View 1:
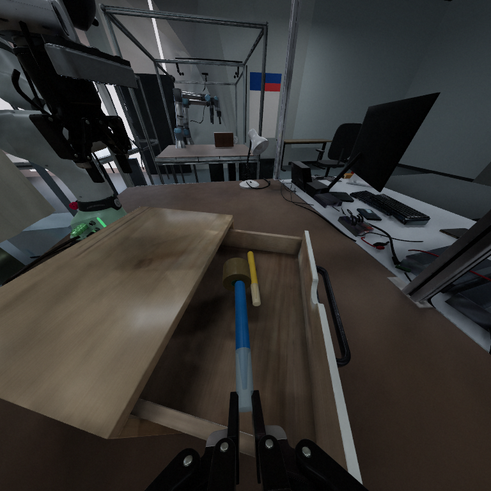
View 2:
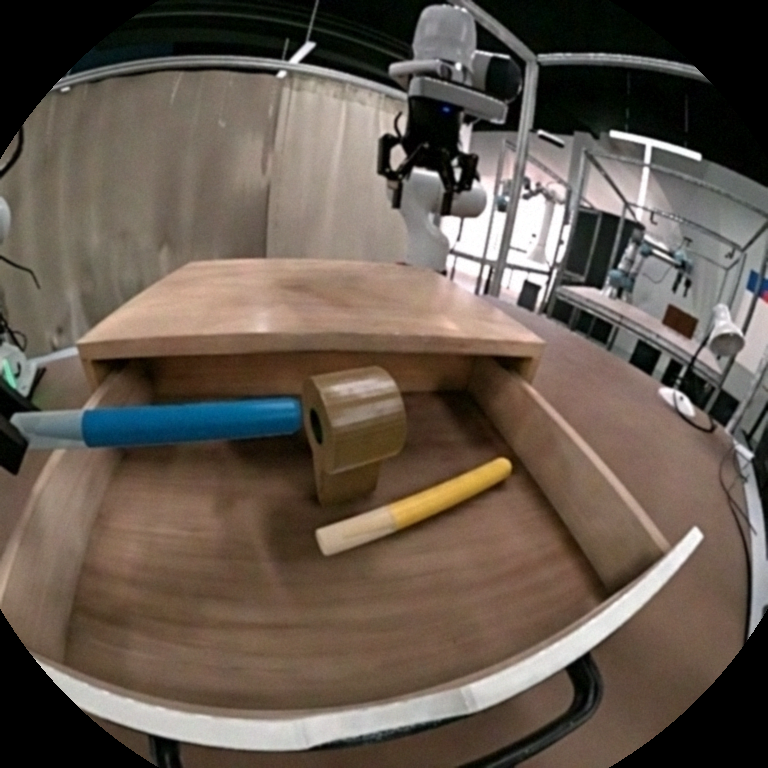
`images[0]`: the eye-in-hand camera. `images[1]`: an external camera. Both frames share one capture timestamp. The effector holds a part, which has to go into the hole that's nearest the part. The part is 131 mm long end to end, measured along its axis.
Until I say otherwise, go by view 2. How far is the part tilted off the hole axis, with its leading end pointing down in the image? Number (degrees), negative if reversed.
6

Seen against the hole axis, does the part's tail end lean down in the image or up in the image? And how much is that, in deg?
Up, 6°

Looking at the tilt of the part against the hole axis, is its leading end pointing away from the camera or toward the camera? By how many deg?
Away, 5°

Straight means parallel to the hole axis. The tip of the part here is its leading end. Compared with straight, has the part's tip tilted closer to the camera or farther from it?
Farther from the camera.

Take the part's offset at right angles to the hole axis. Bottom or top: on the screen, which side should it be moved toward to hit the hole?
bottom

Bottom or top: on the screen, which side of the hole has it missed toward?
top

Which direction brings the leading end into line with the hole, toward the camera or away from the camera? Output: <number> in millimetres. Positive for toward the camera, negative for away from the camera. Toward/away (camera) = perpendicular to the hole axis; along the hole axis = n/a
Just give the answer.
-10.8
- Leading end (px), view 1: (239, 283)
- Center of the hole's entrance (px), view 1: (237, 283)
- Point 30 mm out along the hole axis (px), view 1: (237, 300)
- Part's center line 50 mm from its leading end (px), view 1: (240, 313)
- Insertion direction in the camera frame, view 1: [-0.08, -0.63, 0.77]
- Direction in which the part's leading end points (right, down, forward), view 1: [-0.07, -0.52, 0.85]
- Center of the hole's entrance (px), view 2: (315, 426)
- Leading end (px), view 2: (298, 414)
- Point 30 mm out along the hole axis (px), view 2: (253, 439)
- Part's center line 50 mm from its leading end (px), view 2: (180, 423)
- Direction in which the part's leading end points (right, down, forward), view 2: [0.84, -0.04, 0.54]
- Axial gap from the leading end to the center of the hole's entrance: 9.2 mm
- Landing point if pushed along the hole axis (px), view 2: (318, 410)
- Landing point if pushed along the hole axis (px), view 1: (239, 278)

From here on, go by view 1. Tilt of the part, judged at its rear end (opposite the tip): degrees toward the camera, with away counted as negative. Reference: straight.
8°

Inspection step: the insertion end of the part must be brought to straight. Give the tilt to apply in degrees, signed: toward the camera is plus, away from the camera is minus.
8°
